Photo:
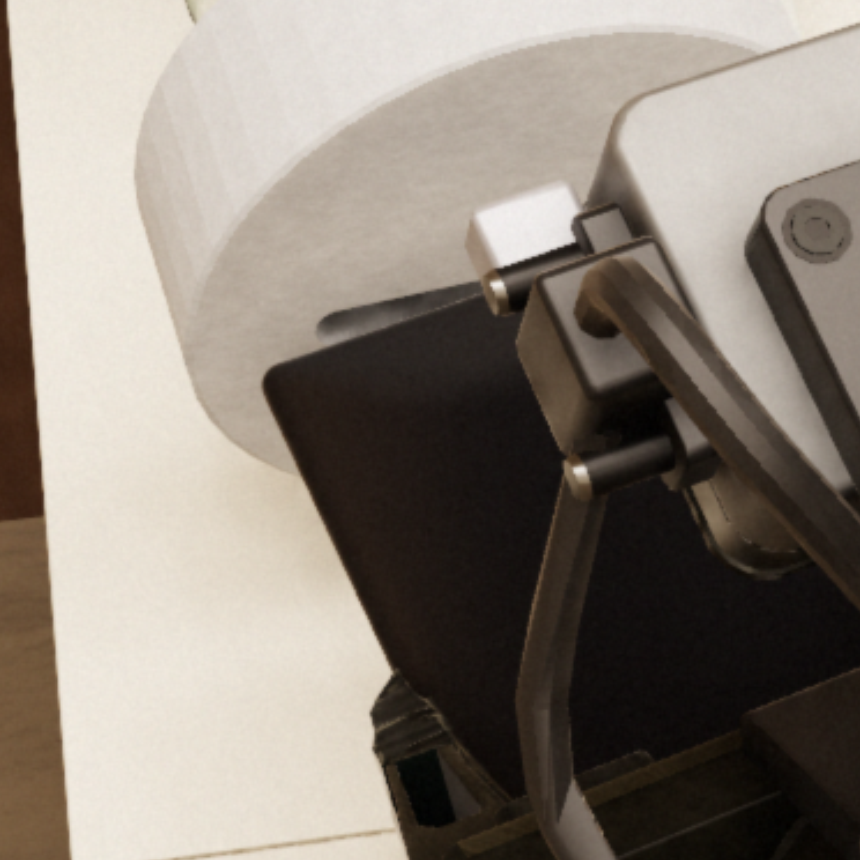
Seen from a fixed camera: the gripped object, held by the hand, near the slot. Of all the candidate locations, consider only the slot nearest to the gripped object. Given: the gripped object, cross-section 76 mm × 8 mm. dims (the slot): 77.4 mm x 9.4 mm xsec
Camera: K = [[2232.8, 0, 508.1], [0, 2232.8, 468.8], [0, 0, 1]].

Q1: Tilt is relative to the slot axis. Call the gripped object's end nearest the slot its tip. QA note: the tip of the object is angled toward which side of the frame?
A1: Left

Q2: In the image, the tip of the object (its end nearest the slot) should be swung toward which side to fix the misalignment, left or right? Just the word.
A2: right

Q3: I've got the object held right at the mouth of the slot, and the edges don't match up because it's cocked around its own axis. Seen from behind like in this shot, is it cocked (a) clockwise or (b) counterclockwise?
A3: b

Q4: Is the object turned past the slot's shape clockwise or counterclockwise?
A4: counterclockwise

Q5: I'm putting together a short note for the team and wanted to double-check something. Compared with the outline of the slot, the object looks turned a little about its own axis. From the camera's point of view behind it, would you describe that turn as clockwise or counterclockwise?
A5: Counterclockwise

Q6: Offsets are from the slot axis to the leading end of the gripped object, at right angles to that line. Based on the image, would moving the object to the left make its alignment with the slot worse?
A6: Yes

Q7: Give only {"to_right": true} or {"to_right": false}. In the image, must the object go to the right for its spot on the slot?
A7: {"to_right": true}

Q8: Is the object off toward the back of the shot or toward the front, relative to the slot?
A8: Toward the front
